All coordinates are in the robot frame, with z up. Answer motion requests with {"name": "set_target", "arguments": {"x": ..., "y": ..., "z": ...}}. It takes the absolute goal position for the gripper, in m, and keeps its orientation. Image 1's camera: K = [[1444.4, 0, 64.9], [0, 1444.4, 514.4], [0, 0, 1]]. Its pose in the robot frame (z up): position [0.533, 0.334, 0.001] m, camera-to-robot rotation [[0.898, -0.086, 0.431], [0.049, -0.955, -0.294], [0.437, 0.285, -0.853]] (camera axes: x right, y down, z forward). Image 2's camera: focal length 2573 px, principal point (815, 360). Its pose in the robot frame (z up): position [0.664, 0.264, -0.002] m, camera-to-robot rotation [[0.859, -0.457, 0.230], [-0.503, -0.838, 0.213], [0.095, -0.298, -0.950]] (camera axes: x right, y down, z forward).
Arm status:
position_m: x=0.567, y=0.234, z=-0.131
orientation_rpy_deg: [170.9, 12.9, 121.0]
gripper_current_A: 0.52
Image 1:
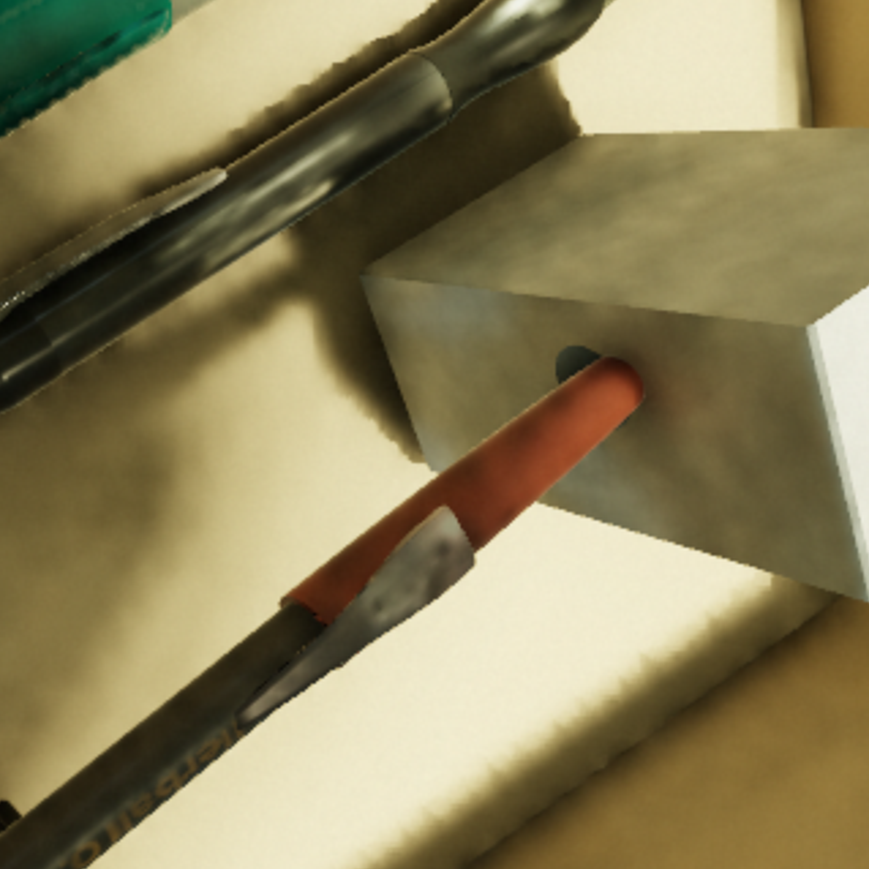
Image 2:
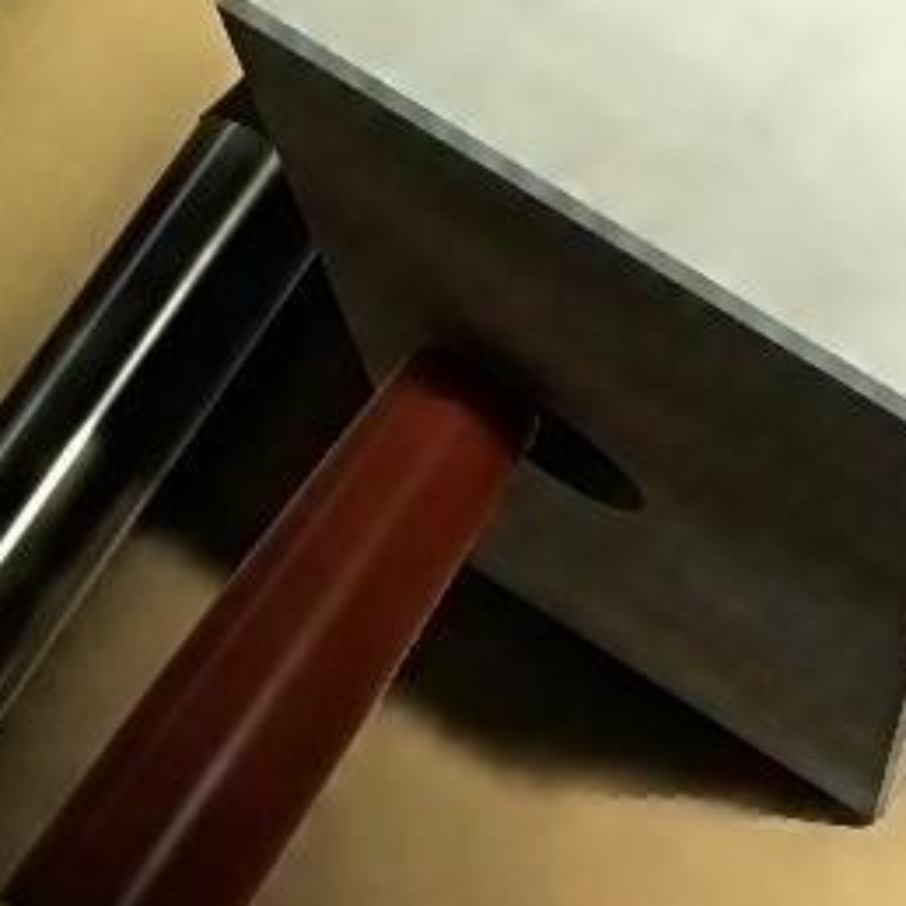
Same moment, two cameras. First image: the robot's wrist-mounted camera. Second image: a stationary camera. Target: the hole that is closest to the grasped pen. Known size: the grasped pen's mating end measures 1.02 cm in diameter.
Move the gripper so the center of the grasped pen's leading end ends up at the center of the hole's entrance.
{"name": "set_target", "arguments": {"x": 0.569, "y": 0.231, "z": -0.138}}
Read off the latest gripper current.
0.52 A
